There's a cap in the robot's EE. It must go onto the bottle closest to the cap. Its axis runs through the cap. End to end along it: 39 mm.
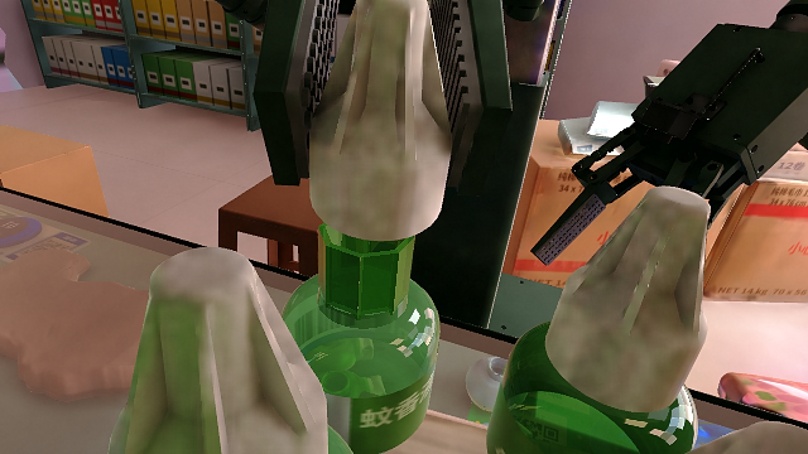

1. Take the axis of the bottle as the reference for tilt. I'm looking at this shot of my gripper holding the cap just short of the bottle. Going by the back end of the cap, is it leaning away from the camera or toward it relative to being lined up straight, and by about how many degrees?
Toward the camera, 14°
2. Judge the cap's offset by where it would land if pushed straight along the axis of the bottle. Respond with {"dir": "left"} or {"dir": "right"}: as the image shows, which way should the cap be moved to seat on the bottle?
{"dir": "left"}
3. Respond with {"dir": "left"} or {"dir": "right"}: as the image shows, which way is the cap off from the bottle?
{"dir": "right"}
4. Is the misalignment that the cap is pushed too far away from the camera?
No
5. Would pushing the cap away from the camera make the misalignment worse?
No
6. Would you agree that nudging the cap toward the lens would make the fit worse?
Yes
